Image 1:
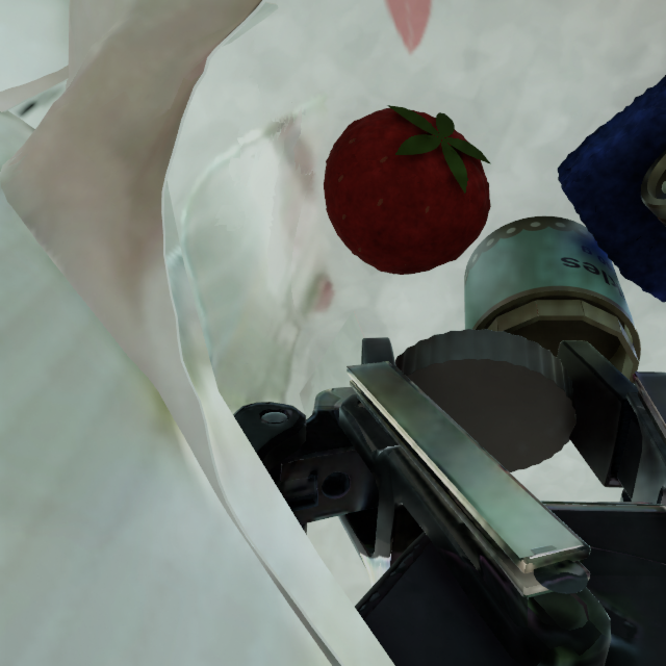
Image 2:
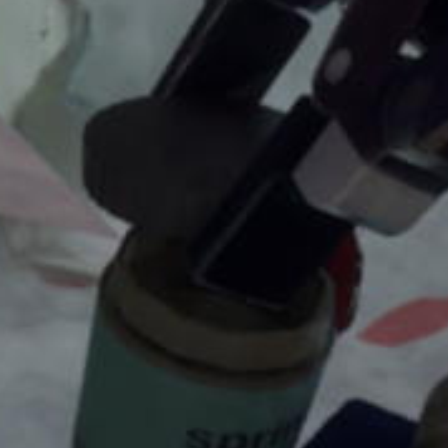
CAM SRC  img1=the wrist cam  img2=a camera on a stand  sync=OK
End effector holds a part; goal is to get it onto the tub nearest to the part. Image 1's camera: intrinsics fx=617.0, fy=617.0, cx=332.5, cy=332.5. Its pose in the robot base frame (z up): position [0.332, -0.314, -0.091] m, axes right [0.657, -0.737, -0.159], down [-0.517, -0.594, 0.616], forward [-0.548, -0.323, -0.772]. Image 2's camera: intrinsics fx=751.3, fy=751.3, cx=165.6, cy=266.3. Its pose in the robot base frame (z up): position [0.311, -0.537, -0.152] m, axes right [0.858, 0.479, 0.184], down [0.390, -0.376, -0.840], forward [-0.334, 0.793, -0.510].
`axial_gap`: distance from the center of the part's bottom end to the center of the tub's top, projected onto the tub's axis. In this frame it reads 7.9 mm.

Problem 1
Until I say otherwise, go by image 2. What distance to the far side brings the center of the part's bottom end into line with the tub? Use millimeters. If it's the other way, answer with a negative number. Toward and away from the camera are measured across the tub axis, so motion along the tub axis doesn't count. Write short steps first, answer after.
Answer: Image 2: leading end at (201, 180), tub at (226, 268)
Image 1: leading end at (475, 393), tub at (553, 378)
Let g be the gap along the axis, d the offset away from image 2's camera, and s the offset to the right in image 2
s ≈ -9.0 mm
In image 2 it looks 16.0 mm out along the axis: 0.87 g + 0.5 d + 0.02 s = 16.0
In image 1 it looks 1.3 mm out along the axis: 0.68 g - 0.48 d - 0.55 s = 1.3
Solving: g = 7.8 mm, d = 18.7 mm
Final answer: -18.7
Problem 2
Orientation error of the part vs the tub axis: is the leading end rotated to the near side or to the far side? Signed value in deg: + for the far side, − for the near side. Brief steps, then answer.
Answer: Leading end at (201, 180)
10 mm back along its center line: (205, 135)
If it were straight, that would be at (211, 135)
The difference has a component of 0.8 px to the near side
At about 1.79 px/mm, that's 0.8 / 1.79 = 0.4 mm
Its tail end leans asin(0.4 / 10) = 2° that way, so its leading end points to the far side
Final answer: +2
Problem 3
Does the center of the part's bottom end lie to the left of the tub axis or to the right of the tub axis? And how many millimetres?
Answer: 9.0 mm left
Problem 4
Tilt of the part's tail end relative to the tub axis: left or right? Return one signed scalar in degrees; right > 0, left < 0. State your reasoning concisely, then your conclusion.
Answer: Leading end at (201, 180)
10 mm back along its center line: (205, 135)
If it were straight, that would be at (211, 135)
The difference has a component of 5.7 px left
At about 5.04 px/mm, that's 5.7 / 5.04 = 1.1 mm
Its tail end leans asin(1.1 / 10) = 6° that way, so its leading end points right
Final answer: -6
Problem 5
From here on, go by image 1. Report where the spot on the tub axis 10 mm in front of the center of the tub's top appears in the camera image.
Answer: (557, 404)
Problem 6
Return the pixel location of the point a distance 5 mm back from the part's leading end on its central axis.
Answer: (475, 408)
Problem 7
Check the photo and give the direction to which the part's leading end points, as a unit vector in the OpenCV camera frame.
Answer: [0.16, -0.71, 0.69]
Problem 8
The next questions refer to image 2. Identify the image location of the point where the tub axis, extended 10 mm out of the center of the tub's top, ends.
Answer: (239, 222)
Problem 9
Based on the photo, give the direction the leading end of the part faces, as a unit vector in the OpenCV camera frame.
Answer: [-0.06, 0.84, 0.54]
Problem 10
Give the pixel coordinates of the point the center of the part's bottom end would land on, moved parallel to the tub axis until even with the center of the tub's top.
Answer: (193, 214)
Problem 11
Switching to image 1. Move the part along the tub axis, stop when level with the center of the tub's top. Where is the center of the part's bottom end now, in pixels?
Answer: (474, 373)
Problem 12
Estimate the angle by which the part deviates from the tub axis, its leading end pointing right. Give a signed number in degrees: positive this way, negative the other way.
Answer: +2
